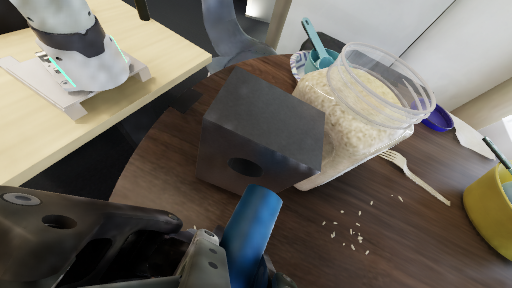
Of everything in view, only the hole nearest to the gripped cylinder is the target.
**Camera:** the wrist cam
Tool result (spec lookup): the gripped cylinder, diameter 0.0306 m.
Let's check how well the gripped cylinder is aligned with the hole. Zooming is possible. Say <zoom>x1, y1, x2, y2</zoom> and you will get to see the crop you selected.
<zoom>180, 88, 380, 288</zoom>
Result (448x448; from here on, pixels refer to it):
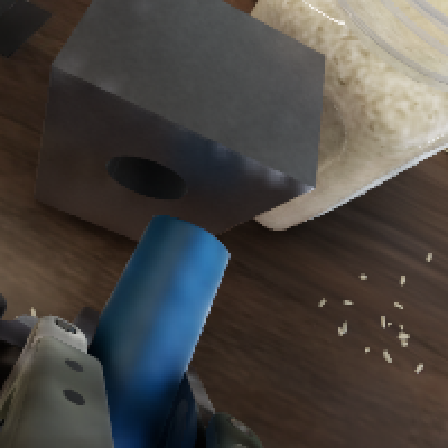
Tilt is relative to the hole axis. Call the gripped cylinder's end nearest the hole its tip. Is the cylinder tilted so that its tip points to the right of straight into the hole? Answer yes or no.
yes
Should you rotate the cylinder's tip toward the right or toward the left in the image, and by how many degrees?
Toward the left, 10°
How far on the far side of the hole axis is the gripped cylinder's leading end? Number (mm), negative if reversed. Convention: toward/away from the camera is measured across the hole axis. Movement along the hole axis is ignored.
2.5
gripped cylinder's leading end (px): x=189, y=237
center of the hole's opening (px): x=146, y=179
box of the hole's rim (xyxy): [106, 155, 187, 199]
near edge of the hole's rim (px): x=149, y=159
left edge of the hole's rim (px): x=105, y=166
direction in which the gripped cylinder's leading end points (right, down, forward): [0.44, -0.74, 0.51]
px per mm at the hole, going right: 2.7
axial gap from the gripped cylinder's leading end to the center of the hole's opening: 15.1 mm
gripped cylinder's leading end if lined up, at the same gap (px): x=132, y=216
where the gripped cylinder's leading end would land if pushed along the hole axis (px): x=199, y=199
